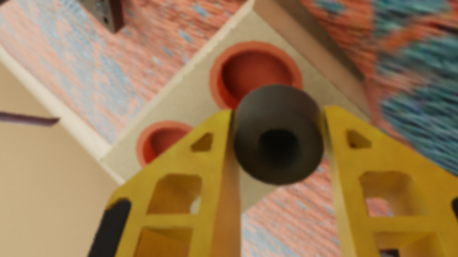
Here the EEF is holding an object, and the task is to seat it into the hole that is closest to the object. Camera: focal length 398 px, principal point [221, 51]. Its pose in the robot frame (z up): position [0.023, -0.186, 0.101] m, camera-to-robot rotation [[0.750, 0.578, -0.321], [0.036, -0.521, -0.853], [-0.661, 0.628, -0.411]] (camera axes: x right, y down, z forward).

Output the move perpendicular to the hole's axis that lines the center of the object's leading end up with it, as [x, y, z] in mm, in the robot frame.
[-7.4, -1.9, 5.2]

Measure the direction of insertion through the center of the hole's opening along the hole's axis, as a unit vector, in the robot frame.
[-0.37, -0.58, -0.73]

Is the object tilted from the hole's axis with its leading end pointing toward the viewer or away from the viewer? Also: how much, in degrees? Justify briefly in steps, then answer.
If it were straight, the object would be seen about 32° from end-on
It's seen about 30° from end-on
Its tail end leans 32 - 30 = 2° toward the viewer, so its leading end points away from the viewer
Answer: 2 deg away

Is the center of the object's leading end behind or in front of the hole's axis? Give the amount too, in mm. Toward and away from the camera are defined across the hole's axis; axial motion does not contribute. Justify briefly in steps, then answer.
Leading end at [278, 122], hole at [254, 85]
Gap along the axis ≈ 23.9 mm
Pushed straight in, it lands at [281, 85]
Its miss has a component of 4.3 px toward the viewer
Scale that way ≈ 2.6 px/mm
Offset = 4.3 / 2.6 = 1.7 mm
Answer: 1.7 mm in front

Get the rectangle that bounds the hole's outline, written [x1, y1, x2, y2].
[217, 49, 293, 118]

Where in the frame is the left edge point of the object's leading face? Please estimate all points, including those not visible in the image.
[234, 115]

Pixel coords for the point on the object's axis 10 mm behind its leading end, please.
[278, 142]

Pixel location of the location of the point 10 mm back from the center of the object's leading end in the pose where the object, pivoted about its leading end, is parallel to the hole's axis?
[276, 142]

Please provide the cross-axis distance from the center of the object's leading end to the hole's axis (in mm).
9.3
